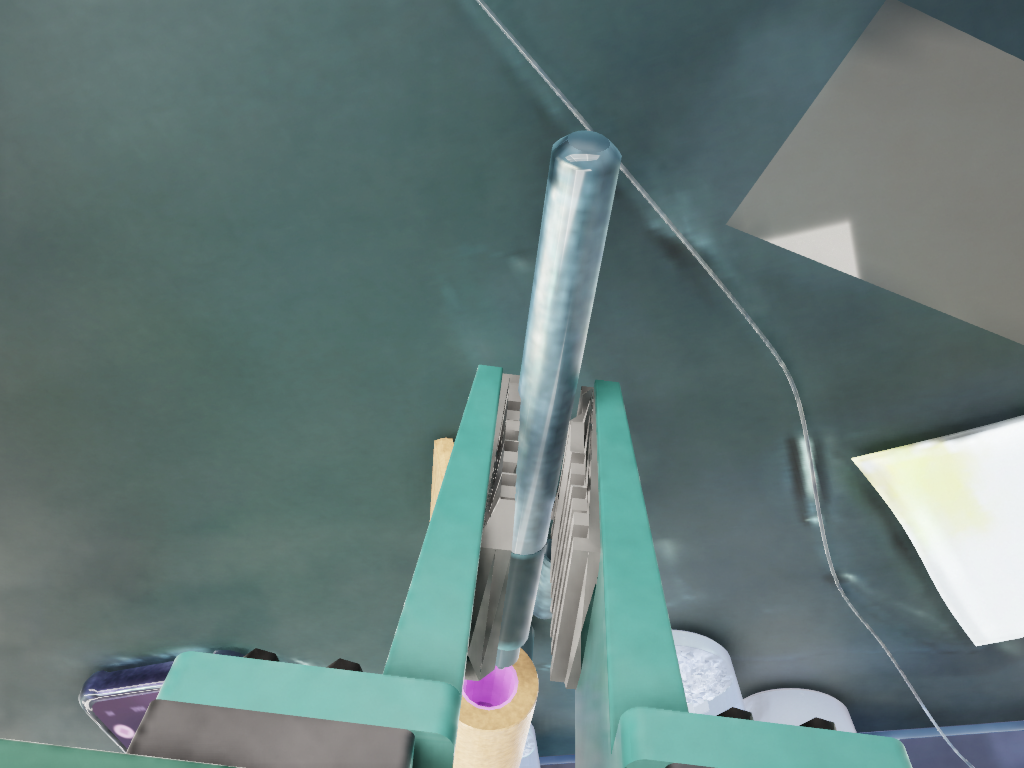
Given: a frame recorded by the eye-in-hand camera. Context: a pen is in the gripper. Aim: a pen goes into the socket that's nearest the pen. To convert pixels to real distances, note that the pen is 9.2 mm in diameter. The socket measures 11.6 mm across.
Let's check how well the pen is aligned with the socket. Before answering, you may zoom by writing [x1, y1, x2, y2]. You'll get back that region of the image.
[420, 560, 590, 730]
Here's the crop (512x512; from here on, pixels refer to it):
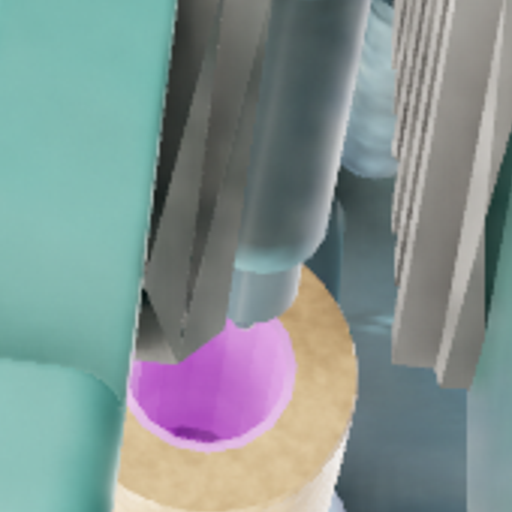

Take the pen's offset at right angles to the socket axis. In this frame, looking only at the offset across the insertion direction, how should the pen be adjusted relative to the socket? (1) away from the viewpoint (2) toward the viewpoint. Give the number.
2

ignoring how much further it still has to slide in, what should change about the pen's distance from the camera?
make it closer

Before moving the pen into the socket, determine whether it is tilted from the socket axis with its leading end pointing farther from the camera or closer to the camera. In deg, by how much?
5 degrees closer

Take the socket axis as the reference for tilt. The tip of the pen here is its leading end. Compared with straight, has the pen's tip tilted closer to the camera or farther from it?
Closer to the camera.
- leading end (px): (242, 323)
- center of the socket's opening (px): (206, 365)
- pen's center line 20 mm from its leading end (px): (269, 162)
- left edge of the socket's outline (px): (126, 350)
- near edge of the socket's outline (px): (192, 442)
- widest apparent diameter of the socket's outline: 162 px
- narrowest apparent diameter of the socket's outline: 149 px
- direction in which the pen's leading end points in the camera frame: [-0.10, 0.72, 0.68]

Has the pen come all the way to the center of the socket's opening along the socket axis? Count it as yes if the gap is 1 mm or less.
no
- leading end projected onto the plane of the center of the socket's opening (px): (235, 362)
